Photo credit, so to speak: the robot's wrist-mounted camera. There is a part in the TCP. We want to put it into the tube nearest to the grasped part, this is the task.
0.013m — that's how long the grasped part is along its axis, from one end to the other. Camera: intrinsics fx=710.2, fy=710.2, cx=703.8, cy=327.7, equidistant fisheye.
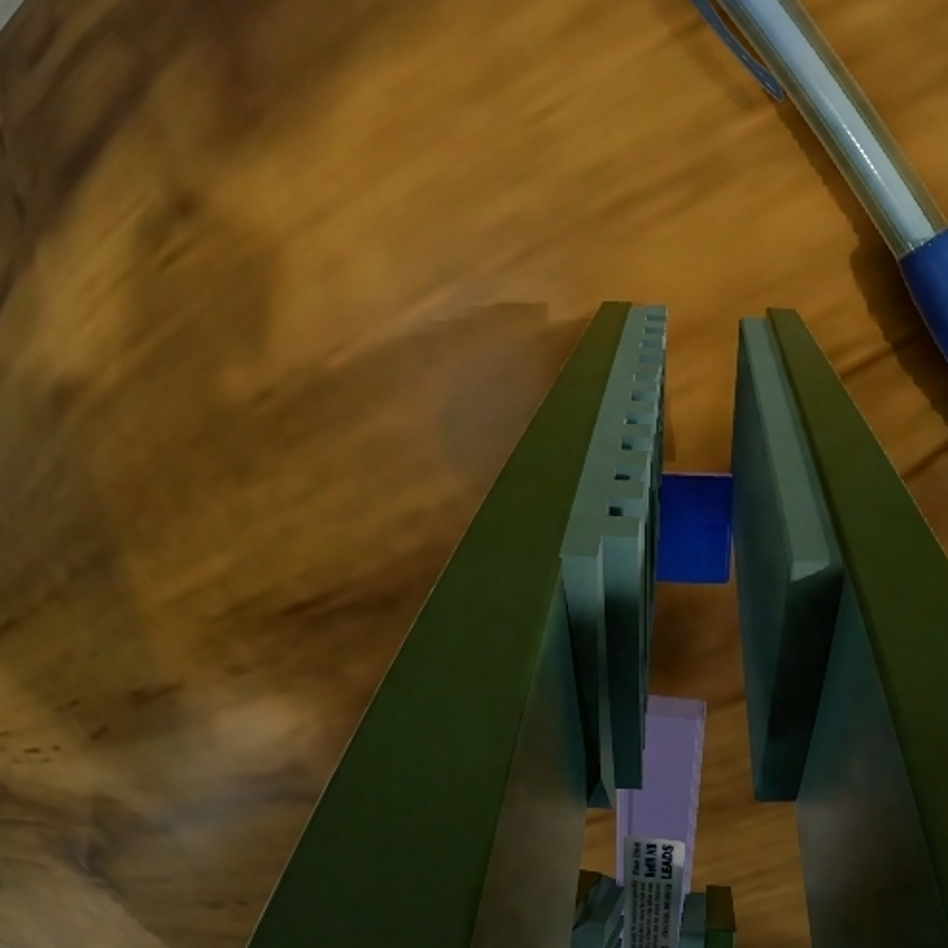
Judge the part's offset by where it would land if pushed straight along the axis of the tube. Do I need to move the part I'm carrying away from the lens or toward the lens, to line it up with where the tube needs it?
I need to move it toward the lens.

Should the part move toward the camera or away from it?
toward

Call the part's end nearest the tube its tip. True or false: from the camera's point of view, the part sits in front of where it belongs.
False

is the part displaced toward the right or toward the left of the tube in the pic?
toward the right

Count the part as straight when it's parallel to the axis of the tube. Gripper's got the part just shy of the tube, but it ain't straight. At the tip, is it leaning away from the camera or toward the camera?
Toward
